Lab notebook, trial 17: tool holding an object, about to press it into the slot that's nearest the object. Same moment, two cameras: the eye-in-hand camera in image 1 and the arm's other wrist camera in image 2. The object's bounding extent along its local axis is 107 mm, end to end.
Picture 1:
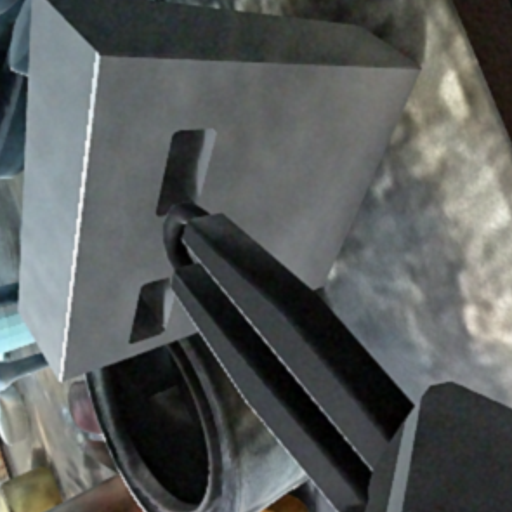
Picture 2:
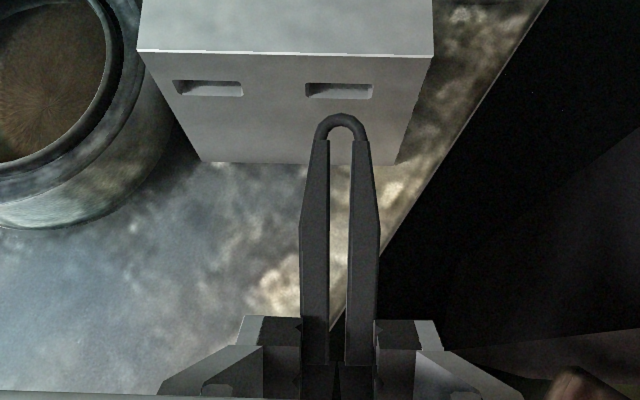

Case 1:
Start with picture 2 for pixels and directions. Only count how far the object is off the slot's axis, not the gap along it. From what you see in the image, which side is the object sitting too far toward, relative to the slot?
The right

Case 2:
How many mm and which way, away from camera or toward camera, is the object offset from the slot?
11 mm toward the camera.
